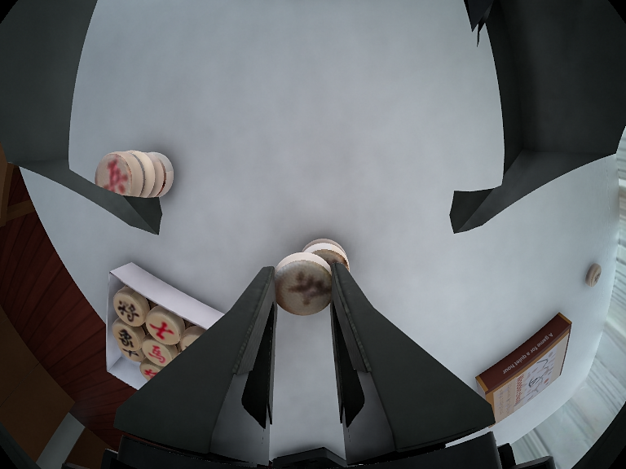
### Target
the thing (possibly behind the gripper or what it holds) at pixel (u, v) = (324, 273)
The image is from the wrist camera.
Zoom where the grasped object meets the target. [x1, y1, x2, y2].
[200, 170, 360, 330]
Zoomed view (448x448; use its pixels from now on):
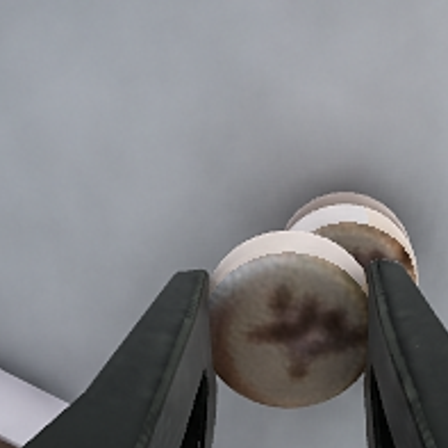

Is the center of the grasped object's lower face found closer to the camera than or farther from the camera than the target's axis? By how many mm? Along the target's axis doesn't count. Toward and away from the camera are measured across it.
5.4 mm closer

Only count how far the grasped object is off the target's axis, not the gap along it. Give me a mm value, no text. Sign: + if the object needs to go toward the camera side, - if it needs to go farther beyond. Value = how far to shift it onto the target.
-5.4

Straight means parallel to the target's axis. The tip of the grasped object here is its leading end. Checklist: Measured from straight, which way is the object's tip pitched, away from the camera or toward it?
The tip is pitched 3° away from the camera.
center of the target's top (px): x=346, y=289
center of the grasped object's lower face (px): x=289, y=307
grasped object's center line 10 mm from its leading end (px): x=288, y=336
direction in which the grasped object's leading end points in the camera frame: [-0.03, -0.25, 0.97]
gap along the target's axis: 15.8 mm
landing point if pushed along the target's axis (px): x=289, y=266
